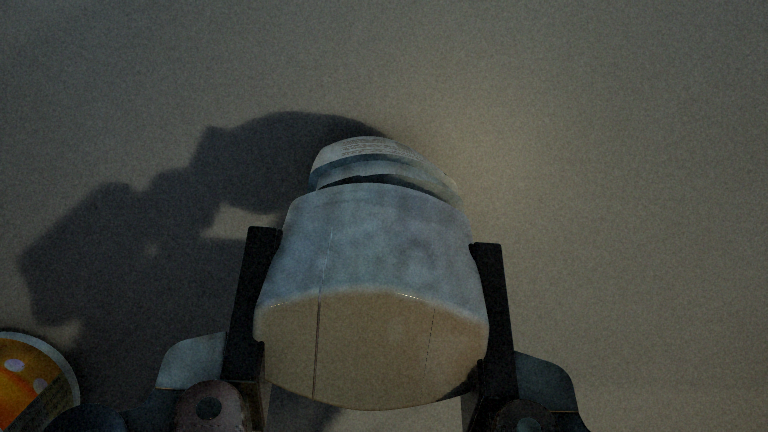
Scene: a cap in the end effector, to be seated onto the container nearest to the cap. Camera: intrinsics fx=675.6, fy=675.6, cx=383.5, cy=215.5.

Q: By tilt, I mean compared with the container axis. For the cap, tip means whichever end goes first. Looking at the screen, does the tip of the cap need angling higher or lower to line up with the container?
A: Lower
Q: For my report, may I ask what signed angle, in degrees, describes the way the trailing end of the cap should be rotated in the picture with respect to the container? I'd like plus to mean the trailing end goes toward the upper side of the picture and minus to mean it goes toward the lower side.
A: +16°
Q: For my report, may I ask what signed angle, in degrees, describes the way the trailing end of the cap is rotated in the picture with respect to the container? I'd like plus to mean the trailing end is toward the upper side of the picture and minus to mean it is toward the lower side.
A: -16°
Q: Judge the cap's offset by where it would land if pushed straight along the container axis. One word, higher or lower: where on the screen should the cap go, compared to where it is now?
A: higher
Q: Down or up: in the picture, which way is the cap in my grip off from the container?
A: down
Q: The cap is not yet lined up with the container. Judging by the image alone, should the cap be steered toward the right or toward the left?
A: Toward the right
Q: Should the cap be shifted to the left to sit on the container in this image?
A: No
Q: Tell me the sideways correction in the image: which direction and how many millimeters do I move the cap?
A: Right, 3.1 mm
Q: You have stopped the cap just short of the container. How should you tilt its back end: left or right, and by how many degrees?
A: Right, 4°
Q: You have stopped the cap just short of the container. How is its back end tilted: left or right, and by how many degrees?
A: Left, 4°
